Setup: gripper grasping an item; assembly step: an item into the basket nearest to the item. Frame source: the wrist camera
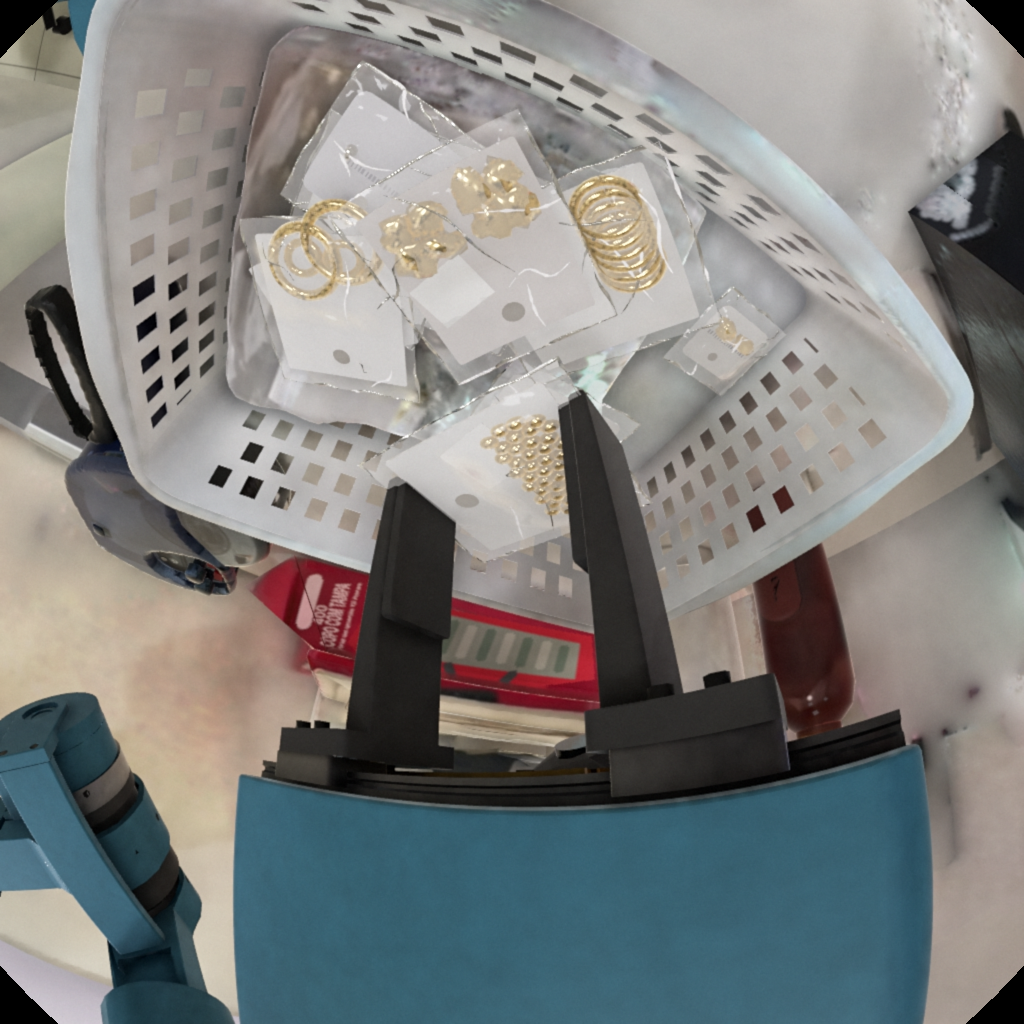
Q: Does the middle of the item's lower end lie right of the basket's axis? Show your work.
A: Leading end at (499, 482), basket at (480, 441)
Gap along the axis ≈ 5.3 mm
Pushed straight in, it lands at (501, 467)
Its miss has a component of 23.6 px right
Scale that way ≈ 3.67 px/mm
Offset = 23.6 / 3.67 = 6.4 mm
Answer: yes
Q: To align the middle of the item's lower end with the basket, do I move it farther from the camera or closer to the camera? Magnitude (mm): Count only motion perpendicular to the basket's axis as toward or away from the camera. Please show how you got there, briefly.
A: Leading end at (499, 482), basket at (480, 441)
Gap along the axis ≈ 5.3 mm
Pushed straight in, it lands at (501, 467)
Its miss has a component of 23.1 px farther from the camera
Scale that way ≈ 2.46 px/mm
Offset = 23.1 / 2.46 = 9.4 mm
Answer: closer, 9.4 mm
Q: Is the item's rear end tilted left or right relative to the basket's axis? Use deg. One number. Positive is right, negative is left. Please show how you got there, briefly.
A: Leading end at (499, 482)
10 mm back along its center line: (498, 511)
If it were straight, that would be at (496, 512)
The difference has a component of 2.7 px right
At about 3.84 px/mm, that's 2.7 / 3.84 = 0.7 mm
Its rear end leans asin(0.7 / 10) = 4° that way, so its leading end points left
Answer: 4
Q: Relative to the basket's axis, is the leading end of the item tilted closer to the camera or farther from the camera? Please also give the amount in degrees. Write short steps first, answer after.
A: If it were straight, the item would be seen about 51° from end-on
It's seen about 49° from end-on
Its rear end leans 51 - 49 = 2° closer to the camera, so its leading end points farther from the camera
Answer: farther, 2°
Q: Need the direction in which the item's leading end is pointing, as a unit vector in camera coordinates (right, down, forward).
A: [0.00, -0.79, 0.61]
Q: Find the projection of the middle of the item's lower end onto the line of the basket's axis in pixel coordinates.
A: (478, 456)
